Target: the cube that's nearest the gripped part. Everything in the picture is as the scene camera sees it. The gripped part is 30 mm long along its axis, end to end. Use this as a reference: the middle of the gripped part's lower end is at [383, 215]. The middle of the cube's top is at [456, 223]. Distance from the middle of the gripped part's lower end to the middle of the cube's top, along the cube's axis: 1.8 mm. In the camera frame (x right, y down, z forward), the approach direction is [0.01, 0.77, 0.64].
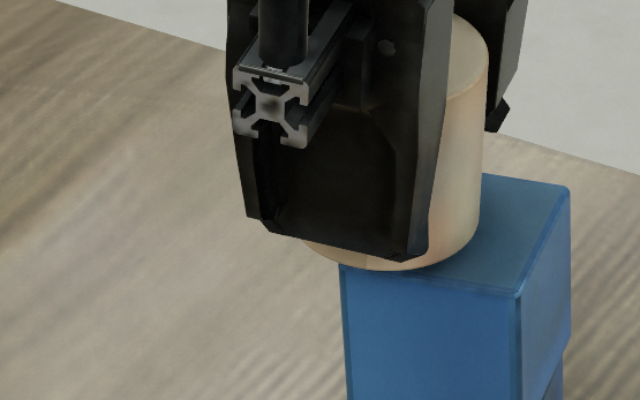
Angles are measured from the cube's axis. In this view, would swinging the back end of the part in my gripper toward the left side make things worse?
No
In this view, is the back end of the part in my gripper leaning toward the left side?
No
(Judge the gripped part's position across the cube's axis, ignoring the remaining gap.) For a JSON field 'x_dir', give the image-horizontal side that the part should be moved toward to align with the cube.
right
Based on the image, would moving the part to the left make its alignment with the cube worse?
Yes
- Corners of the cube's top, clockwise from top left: [397, 155], [574, 183], [518, 295], [334, 263]
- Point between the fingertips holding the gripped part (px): [385, 166]
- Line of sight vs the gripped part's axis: 53.9°
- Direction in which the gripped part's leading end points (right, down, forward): [-0.07, 0.76, 0.64]
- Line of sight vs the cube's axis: 54.2°
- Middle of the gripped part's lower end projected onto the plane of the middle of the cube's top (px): [384, 225]
